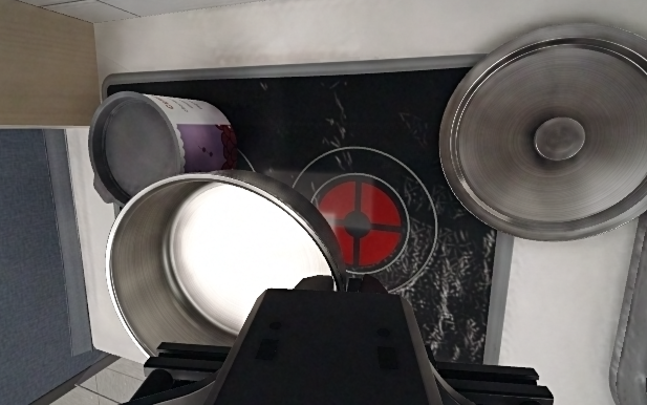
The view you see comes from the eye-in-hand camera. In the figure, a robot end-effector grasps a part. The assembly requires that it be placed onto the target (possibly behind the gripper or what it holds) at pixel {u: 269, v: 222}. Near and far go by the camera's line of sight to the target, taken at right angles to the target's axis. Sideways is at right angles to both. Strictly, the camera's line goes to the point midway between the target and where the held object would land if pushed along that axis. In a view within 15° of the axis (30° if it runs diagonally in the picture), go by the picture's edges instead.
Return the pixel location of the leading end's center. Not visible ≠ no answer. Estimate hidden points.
x=248, y=264

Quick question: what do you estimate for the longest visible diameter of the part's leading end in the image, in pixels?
189 px

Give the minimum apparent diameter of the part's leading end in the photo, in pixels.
156 px

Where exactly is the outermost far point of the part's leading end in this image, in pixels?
x=186, y=301

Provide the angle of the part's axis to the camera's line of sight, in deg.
37°

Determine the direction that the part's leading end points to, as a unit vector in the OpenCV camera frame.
[0.23, -0.29, 0.93]

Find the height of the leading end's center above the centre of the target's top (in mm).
65.4 mm

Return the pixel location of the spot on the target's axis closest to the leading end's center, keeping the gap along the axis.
x=205, y=257

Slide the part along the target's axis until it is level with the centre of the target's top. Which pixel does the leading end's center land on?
x=303, y=226

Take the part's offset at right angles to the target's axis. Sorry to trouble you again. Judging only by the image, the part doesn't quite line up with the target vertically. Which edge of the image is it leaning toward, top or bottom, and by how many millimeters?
Bottom, 13.4 mm

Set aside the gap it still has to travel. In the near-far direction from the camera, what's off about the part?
It's too near the camera.

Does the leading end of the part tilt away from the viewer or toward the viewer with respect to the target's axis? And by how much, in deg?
Away, 3°
